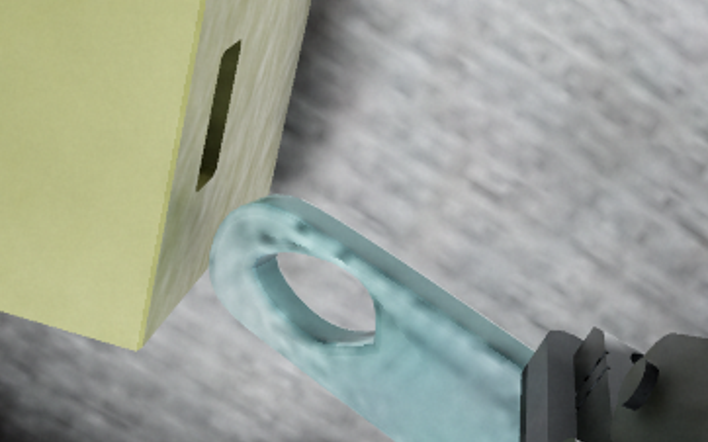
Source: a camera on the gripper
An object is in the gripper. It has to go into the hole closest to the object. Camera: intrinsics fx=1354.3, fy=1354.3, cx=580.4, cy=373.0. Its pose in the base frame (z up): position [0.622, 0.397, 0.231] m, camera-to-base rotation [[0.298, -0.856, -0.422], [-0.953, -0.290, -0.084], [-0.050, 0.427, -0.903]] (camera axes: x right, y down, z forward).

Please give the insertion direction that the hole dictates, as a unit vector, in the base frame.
[0.00, 1.00, 0.00]

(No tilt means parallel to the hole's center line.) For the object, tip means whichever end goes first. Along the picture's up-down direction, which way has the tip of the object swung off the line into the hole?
Upward

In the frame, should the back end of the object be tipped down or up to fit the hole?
up

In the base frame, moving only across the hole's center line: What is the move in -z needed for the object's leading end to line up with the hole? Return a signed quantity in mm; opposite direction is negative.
3

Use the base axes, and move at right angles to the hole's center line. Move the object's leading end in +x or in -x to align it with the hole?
+x

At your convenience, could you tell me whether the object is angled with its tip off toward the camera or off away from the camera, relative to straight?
Away

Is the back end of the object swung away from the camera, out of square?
No

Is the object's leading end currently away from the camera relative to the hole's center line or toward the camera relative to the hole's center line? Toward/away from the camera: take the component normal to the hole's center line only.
away

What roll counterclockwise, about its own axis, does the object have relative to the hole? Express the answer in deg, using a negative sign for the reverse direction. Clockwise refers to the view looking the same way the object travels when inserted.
-2

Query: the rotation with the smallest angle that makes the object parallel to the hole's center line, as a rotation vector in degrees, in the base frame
[13, 0, 14]

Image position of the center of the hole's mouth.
(218,116)

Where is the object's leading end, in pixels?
(228,225)

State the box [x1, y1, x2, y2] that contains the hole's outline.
[194, 37, 243, 195]

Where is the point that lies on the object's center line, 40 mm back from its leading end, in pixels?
(458,389)

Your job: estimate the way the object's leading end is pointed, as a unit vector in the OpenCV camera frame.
[-0.81, -0.58, 0.02]

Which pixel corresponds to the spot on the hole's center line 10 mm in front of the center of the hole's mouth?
(289,138)

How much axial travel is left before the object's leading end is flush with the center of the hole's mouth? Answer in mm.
5 mm

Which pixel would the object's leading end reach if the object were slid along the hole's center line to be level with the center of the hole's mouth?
(194,215)
